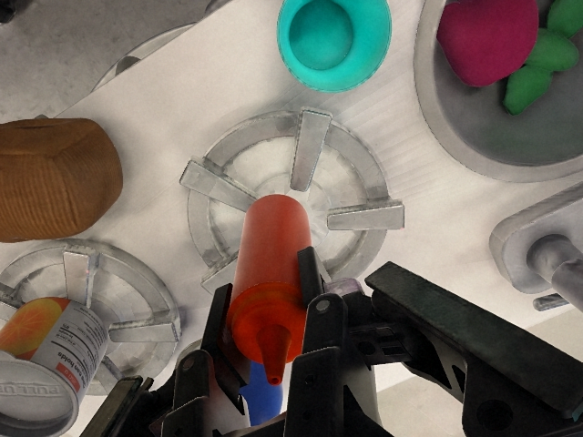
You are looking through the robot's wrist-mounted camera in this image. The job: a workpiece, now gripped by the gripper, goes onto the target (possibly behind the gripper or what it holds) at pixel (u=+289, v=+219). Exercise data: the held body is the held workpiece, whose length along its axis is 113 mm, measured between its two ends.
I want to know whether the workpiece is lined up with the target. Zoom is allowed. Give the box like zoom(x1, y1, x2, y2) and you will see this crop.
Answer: zoom(120, 60, 420, 360)
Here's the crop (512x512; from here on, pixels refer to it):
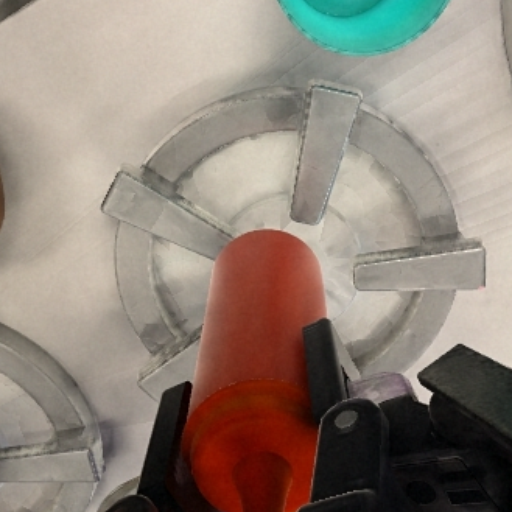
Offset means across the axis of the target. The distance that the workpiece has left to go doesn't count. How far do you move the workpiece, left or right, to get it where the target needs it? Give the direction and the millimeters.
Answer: 7.5 mm right
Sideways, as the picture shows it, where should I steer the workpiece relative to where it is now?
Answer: Further right
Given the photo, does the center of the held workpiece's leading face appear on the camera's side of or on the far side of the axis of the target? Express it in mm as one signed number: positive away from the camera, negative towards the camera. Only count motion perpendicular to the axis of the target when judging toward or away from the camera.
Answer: -12.3
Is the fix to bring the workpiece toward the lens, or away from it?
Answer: Away from the lens, 12.3 mm.
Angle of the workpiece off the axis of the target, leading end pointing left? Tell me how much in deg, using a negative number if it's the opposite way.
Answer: 0
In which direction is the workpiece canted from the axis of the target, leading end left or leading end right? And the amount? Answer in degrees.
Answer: 0°
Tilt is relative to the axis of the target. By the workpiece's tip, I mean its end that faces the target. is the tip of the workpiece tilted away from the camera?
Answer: no
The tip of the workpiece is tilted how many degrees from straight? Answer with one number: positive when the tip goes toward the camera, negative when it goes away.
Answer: +2°
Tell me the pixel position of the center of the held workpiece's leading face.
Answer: [266, 279]
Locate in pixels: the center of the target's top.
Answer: [288, 272]
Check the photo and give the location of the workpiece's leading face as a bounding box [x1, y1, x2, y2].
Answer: [211, 227, 321, 326]
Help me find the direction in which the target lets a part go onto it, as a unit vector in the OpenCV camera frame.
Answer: [-0.02, -0.39, 0.92]
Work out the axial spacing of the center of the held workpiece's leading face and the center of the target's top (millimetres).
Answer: 34.2 mm
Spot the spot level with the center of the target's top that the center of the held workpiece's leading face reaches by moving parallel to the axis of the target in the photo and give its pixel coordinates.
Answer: [268, 241]
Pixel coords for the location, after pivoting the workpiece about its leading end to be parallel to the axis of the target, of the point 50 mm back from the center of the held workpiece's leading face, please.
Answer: [264, 357]
